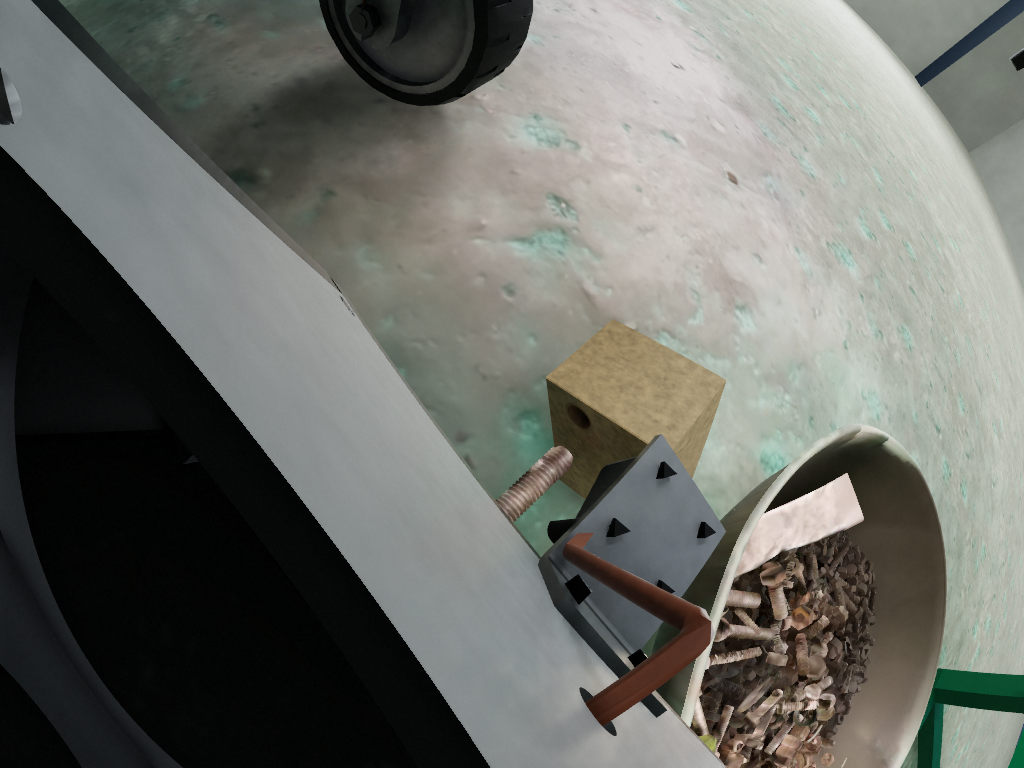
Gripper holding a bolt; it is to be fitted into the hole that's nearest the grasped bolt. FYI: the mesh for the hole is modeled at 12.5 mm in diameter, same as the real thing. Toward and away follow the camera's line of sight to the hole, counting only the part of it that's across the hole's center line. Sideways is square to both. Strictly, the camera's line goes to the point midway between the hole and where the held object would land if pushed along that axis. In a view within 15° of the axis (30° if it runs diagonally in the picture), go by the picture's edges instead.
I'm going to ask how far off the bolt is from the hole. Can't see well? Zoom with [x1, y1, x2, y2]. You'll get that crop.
[450, 370, 620, 540]
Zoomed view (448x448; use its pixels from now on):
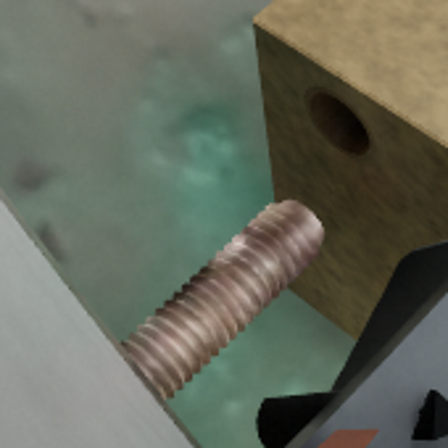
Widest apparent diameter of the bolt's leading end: 61 px
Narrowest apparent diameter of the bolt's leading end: 26 px
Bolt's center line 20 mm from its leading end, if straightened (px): (217, 303)
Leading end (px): (303, 220)
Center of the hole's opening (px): (339, 124)
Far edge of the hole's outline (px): (327, 136)
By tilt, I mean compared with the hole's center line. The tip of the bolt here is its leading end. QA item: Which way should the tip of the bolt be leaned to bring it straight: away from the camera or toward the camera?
The tip should be leaned 3.1° toward the camera.
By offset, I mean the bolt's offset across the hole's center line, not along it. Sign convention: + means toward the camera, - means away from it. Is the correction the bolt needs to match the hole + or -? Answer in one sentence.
The correction is +.
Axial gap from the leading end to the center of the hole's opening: 11.1 mm
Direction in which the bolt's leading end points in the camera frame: [0.70, -0.57, 0.43]
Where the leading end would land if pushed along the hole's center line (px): (348, 176)
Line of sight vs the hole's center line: 63.9°
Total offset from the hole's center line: 13.4 mm
